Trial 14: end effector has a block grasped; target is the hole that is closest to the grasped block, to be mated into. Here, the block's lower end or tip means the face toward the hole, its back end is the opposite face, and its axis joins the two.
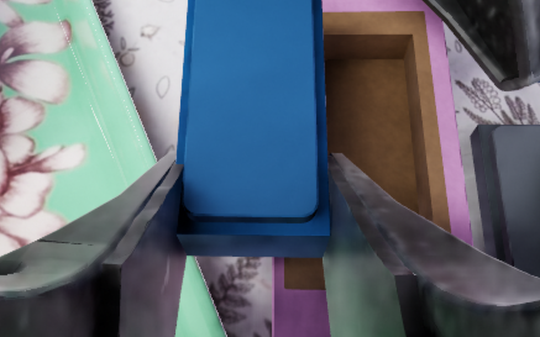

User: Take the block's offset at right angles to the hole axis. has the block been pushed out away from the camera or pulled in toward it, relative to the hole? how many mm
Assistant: pulled in toward the camera, 8.5 mm

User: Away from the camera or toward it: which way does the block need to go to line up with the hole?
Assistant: away

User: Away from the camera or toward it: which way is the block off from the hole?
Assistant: toward

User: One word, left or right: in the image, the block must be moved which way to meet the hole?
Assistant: right
